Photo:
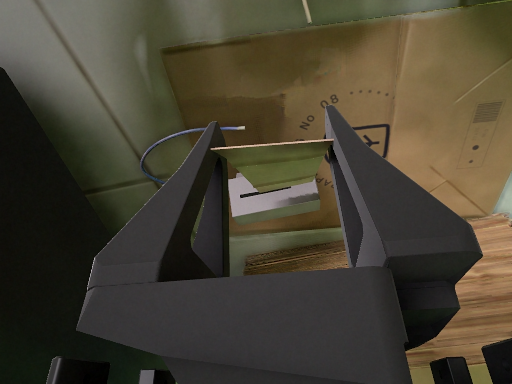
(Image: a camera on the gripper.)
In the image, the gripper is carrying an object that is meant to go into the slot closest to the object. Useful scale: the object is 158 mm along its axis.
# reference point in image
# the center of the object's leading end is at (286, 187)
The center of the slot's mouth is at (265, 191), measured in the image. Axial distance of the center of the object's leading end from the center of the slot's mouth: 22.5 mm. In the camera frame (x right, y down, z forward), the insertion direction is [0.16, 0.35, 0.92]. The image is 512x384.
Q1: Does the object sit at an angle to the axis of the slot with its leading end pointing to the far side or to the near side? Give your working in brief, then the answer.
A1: If it were straight, the object would be seen about 22° from end-on
It's seen about 6° from end-on
Its rear end leans 22 - 6 = 16° to the near side, so its leading end points to the far side
Answer: far side

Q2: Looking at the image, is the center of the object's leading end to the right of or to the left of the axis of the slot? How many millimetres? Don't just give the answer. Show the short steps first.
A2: Leading end at (286, 187), slot at (265, 191)
Gap along the axis ≈ 22.5 mm
Pushed straight in, it lands at (287, 196)
Its miss has a component of 20.3 px right
Scale that way ≈ 1.11 px/mm
Offset = 20.3 / 1.11 = 18.3 mm
Answer: 18.3 mm right

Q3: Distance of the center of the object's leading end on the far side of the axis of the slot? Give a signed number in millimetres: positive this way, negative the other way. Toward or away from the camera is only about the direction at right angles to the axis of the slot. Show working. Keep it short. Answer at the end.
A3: Leading end at (286, 187), slot at (265, 191)
Gap along the axis ≈ 22.5 mm
Pushed straight in, it lands at (287, 196)
Its miss has a component of 10.8 px to the near side
Scale that way ≈ 1.04 px/mm
Offset = 10.8 / 1.04 = 10.4 mm
Answer: -10.4

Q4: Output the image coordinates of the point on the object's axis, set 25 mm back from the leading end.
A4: (284, 183)

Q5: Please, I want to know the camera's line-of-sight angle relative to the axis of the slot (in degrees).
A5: 22

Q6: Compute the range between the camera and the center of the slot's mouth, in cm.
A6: 30.0 cm

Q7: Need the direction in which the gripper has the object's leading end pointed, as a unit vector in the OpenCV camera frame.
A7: [0.12, 0.09, 0.99]

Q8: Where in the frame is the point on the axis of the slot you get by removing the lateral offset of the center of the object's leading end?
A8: (261, 182)
